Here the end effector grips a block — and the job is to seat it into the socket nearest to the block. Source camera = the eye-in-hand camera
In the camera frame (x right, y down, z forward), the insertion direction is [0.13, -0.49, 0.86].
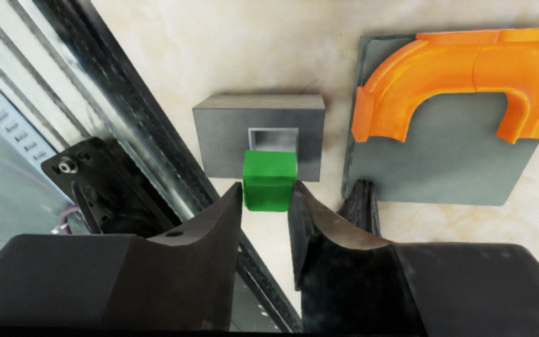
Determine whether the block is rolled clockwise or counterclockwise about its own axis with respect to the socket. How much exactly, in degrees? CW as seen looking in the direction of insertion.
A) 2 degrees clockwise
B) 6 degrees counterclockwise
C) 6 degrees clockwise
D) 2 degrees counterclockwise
C
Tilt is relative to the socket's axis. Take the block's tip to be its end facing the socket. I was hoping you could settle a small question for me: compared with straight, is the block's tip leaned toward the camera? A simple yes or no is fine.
Yes
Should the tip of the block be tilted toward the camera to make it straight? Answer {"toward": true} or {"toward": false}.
{"toward": false}
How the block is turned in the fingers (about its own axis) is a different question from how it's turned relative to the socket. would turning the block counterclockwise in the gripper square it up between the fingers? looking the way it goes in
yes
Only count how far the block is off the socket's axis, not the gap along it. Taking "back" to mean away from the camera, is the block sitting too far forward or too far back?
too far back
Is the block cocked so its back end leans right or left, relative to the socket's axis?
Right
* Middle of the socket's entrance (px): (273, 152)
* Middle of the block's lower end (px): (269, 168)
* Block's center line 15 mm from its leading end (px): (269, 186)
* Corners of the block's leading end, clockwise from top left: (245, 149), (295, 151), (289, 184), (247, 182)
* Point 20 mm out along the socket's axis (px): (270, 166)
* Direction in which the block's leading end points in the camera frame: [0.01, -0.75, 0.66]
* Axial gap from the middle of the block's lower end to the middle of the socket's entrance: 17 mm
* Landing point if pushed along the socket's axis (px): (272, 156)
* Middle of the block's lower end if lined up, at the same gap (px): (270, 164)
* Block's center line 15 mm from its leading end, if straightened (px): (266, 180)
